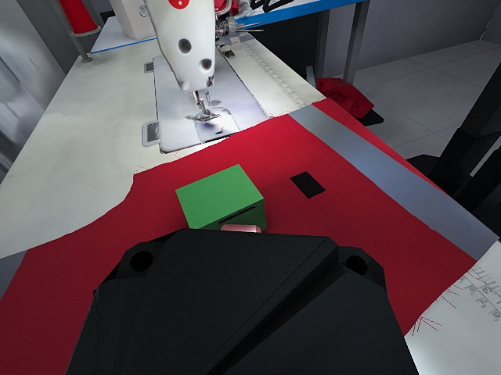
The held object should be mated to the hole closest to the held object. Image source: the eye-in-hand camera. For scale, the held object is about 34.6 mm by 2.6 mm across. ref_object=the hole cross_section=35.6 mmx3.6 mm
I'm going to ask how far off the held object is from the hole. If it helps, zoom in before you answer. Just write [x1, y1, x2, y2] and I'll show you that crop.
[190, 170, 290, 270]
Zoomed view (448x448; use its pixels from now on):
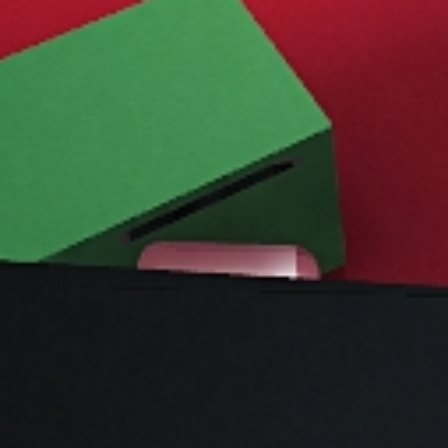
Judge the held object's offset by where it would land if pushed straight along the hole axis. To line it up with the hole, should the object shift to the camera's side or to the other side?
the camera's side
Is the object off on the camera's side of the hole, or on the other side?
the other side
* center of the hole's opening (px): (213, 197)
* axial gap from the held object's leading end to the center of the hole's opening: 7.6 mm
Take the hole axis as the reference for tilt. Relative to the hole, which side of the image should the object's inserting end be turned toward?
Left
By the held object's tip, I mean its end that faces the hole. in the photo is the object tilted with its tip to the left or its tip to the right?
right
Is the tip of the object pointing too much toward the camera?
No
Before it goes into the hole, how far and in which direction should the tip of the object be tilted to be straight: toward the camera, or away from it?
8° toward the camera
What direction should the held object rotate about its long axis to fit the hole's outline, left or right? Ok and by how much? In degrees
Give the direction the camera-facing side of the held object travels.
11 deg left
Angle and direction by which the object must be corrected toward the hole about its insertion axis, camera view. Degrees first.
11° counterclockwise
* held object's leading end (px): (229, 247)
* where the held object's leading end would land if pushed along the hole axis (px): (213, 220)
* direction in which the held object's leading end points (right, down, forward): [-0.01, -0.69, 0.73]
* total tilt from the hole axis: 26 deg
